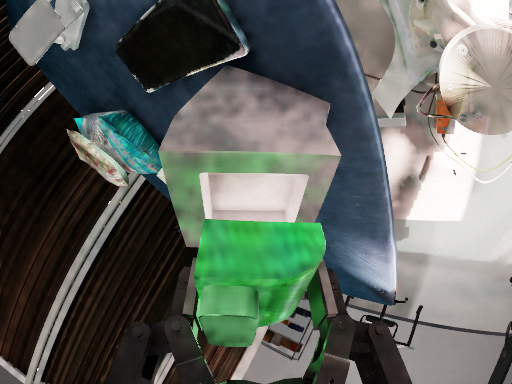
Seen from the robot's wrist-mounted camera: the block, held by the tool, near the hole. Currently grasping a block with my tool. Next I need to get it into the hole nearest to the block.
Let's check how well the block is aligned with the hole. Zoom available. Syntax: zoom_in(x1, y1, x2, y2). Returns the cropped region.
zoom_in(120, 104, 400, 384)
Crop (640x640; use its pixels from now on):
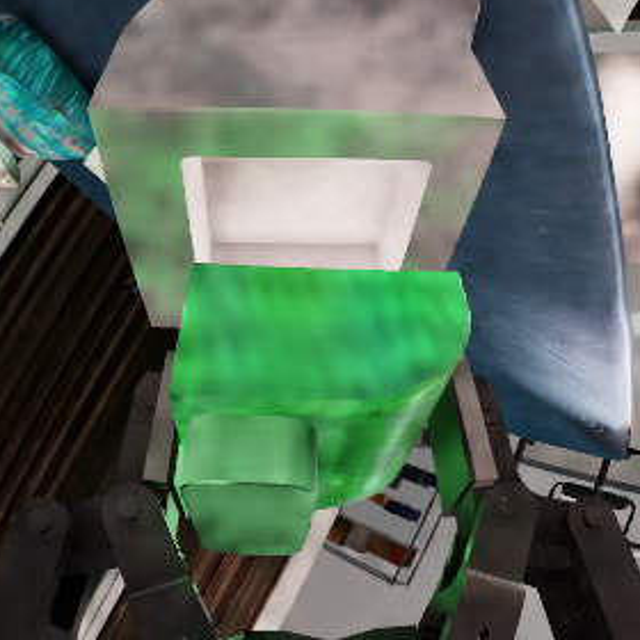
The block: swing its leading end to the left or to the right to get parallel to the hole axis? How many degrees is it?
left, 1.2°
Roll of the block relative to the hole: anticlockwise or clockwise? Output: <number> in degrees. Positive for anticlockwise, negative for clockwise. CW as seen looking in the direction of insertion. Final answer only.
-0.8
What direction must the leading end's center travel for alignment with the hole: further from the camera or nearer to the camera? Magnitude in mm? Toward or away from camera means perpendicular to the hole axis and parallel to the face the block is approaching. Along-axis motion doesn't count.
nearer, 4.1 mm
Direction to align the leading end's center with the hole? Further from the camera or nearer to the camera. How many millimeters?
nearer, 4.1 mm
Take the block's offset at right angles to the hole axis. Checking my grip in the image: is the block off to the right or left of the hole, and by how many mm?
Right, 2.9 mm
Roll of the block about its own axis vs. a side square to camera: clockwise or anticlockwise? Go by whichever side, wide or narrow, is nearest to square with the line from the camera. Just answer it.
clockwise
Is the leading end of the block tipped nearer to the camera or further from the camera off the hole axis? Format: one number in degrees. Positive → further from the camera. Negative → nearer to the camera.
7.7
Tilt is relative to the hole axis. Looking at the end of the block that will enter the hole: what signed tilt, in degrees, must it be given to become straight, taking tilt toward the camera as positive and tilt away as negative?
7.7°
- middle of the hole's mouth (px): (301,246)
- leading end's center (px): (316,350)
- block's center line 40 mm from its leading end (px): (320,491)
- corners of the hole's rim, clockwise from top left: (179,155), (434,161), (386,307), (203,306)
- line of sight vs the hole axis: 51.7°
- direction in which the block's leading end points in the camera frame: [-0.02, -0.63, 0.77]
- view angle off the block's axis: 55.3°
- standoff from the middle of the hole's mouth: 33.0 mm
